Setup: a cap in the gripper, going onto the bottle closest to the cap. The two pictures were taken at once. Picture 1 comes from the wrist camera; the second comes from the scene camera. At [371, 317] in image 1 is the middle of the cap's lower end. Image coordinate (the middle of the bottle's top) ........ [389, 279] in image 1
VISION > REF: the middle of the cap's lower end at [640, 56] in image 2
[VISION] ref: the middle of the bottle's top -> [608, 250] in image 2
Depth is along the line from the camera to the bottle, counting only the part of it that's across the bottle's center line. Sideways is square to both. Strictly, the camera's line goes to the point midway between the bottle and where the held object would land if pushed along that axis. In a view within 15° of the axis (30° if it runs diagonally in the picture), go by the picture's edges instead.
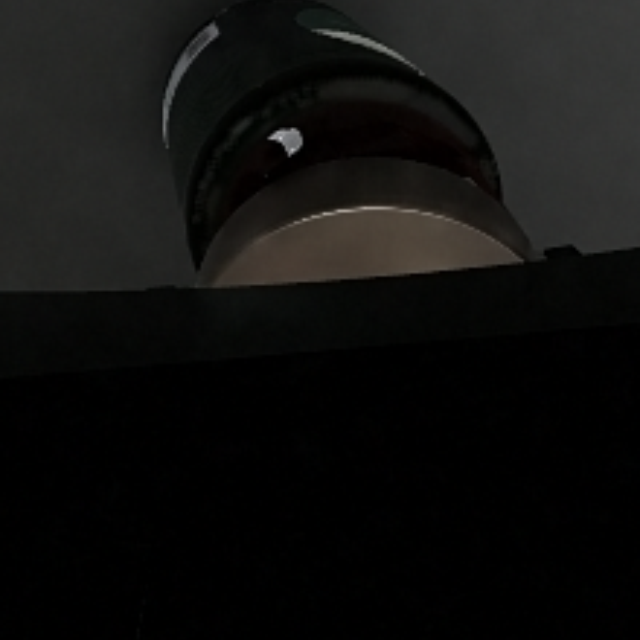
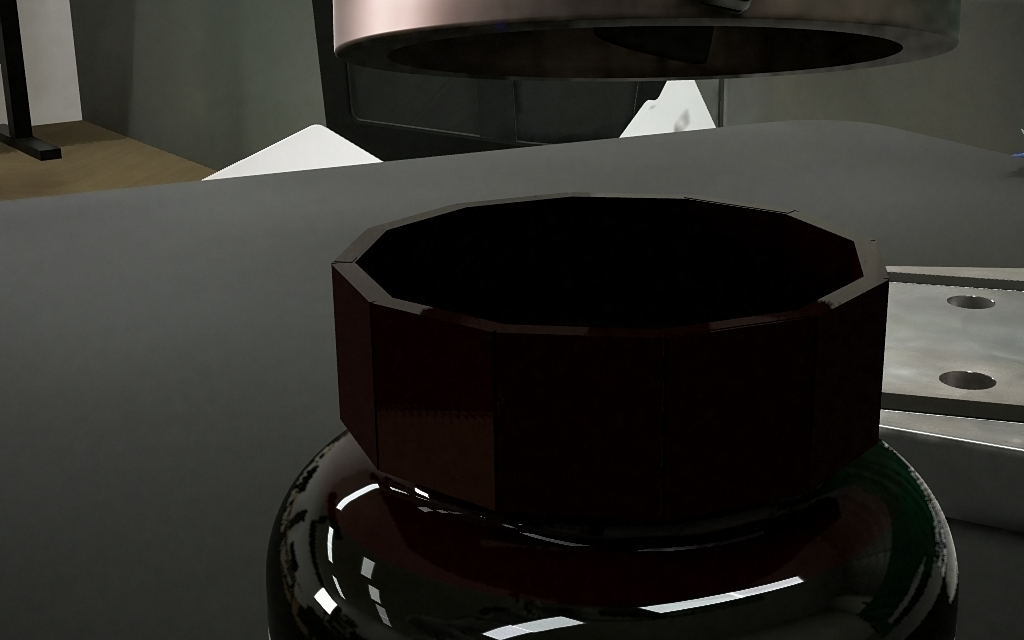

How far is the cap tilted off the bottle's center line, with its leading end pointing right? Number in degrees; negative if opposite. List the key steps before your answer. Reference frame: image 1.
Leading end at [371, 317]
10 mm back along its center line: [374, 351]
If it were straight, that would be at [389, 347]
The difference has a component of 14.5 px left
At about 6.83 px/mm, that's 14.5 / 6.83 = 2.1 mm
Its back end leans asin(2.1 / 10) = 12° that way, so its leading end points right
Answer: 12

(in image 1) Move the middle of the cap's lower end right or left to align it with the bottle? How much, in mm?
6.0 mm right

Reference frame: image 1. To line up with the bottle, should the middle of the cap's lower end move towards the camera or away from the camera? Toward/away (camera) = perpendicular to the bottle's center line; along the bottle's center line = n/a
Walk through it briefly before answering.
Image 1: leading end at [371, 317], bottle at [389, 279]
Image 2: leading end at [640, 56], bottle at [608, 250]
Let g be the gap along the axis, d the offset away from image 1's camera, and s the offset to the right in image 1
s ≈ -6.0 mm
In image 1 it looks 3.5 mm out along the axis: 0.5 g + 0.87 d + 0.03 s = 3.5
In image 2 it looks 17.3 mm out along the axis: 0.97 g - 0.08 d - 0.24 s = 17.3
Solving: g = 15.9 mm, d = -4.9 mm
Answer: Away
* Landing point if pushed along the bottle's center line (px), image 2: [638, 230]
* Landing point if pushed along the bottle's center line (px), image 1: [346, 275]

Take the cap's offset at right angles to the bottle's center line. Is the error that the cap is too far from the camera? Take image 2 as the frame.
Yes

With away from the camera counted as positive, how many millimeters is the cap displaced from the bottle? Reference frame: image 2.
7.2 mm
